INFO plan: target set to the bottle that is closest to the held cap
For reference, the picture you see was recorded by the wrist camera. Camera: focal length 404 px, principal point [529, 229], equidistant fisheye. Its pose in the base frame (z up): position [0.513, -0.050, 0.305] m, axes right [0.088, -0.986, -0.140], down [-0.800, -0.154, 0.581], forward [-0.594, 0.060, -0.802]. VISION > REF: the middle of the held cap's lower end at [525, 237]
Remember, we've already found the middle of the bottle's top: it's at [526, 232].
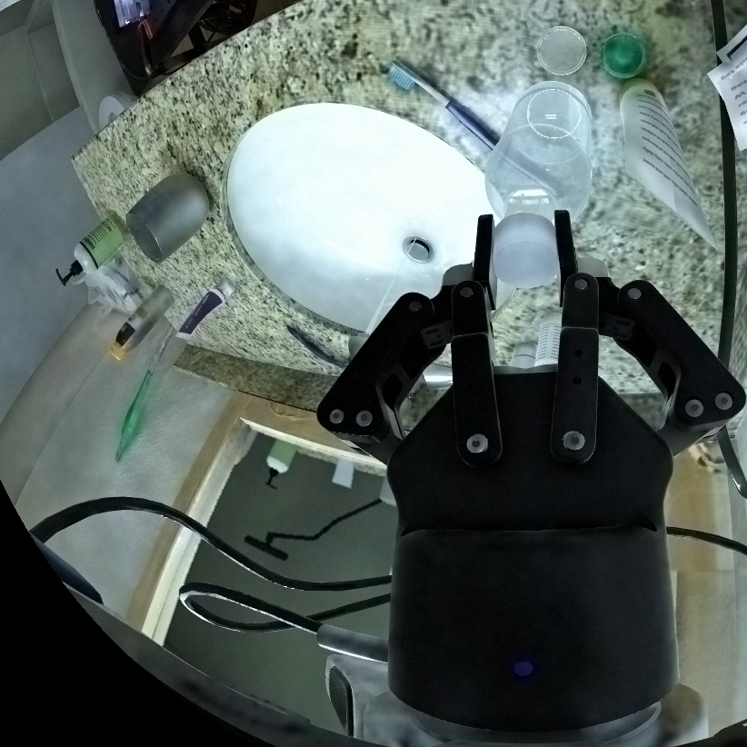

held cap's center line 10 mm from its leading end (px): [525, 252]
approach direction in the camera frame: [0.14, -0.58, 0.80]
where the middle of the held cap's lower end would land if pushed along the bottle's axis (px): [526, 232]
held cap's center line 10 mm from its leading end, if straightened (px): [521, 251]
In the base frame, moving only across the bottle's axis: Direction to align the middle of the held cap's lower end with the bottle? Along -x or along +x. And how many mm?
0.0 mm
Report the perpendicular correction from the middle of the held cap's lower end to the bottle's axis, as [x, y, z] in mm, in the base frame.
[0.0, 0.0, 0.0]
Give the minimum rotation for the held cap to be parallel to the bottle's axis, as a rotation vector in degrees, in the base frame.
[-10, 3, 0]
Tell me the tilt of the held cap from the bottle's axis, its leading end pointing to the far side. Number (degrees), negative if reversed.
-2
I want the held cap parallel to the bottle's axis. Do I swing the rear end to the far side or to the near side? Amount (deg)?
2° to the near side
